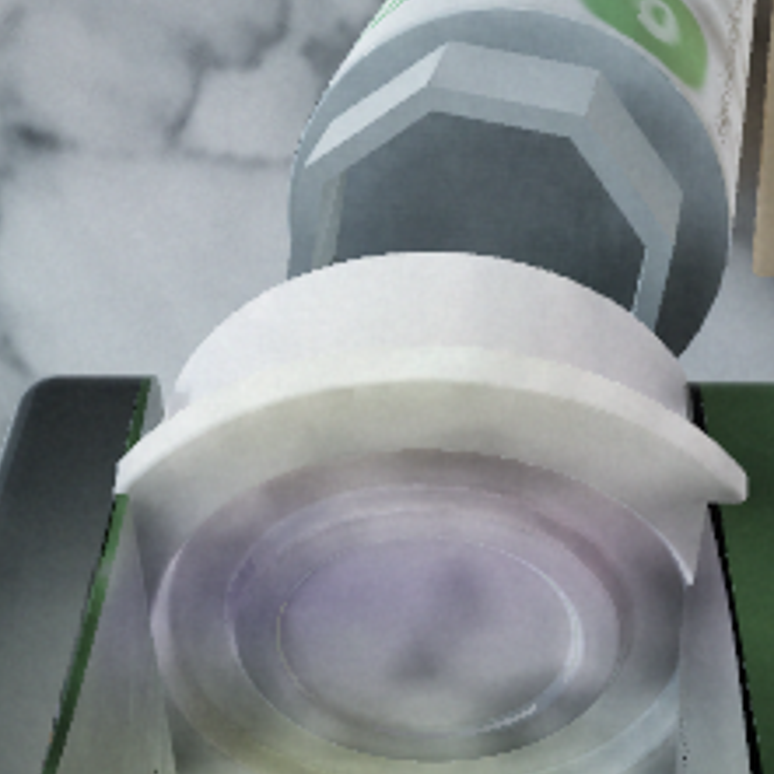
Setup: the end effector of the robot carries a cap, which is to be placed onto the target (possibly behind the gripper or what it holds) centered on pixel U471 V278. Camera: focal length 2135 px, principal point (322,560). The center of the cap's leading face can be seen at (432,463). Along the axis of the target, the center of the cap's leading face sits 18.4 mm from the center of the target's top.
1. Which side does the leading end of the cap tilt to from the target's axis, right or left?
Left

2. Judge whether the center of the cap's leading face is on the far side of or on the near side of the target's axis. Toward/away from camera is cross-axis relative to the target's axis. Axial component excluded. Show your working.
Leading end at (432,463), target at (471,278)
Gap along the axis ≈ 18.4 mm
Pushed straight on, it lands at (480,327)
Its miss has a component of 42.9 px to the far side
Scale that way ≈ 15.63 px/mm
Offset = 42.9 / 15.63 = 2.7 mm
=> Far side

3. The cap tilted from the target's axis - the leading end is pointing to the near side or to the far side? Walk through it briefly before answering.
Leading end at (432,463)
10 mm back along its center line: (428,604)
If it were straight, that would be at (399,555)
The difference has a component of 41.7 px to the far side
At about 17.64 px/mm, that's 41.7 / 17.64 = 2.4 mm
Its tail end leans asin(2.4 / 10) = 14° that way, so its leading end points to the near side
=> Near side

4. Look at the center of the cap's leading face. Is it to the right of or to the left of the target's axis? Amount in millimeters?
1.5 mm right
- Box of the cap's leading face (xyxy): [160, 244, 707, 646]
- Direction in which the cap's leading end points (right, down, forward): [0.06, -0.72, 0.69]
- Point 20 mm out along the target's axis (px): (416,423)
